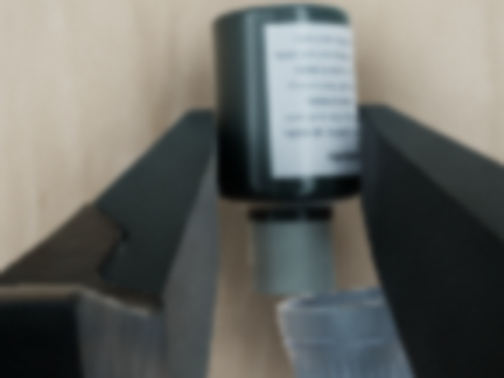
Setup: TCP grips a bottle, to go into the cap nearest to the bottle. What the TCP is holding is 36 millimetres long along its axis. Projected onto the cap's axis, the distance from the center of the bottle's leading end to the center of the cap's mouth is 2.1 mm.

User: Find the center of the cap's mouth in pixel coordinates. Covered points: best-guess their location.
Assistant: (342, 298)
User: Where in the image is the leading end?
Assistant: (293, 288)
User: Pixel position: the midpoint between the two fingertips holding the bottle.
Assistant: (283, 144)
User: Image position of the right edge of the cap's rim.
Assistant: (399, 291)
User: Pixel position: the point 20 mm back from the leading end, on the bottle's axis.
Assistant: (285, 134)
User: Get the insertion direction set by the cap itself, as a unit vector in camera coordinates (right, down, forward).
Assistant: [0.14, 0.97, -0.18]
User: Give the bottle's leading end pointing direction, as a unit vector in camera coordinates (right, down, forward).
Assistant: [0.03, 0.99, -0.13]
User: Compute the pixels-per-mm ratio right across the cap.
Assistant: 7.8
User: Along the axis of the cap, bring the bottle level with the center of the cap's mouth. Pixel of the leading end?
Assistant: (296, 305)
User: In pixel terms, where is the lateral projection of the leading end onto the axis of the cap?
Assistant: (339, 281)
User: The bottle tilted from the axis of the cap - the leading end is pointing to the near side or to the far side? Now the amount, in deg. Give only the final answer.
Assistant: 2 degrees to the far side
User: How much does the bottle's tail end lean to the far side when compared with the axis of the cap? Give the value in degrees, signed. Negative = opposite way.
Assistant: -2
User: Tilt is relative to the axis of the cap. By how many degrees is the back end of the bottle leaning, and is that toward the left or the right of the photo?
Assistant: 7°, toward the right.
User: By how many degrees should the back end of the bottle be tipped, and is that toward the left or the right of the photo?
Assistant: 7°, toward the left.
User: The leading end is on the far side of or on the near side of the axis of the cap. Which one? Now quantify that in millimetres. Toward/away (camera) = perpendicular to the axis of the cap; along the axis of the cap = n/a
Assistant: Unclear from this view: somewhere between 9.0 mm to the near side and 4.0 mm to the far side. A closer look or another angle would help.
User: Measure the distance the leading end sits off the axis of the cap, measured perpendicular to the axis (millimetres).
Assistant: 6.2
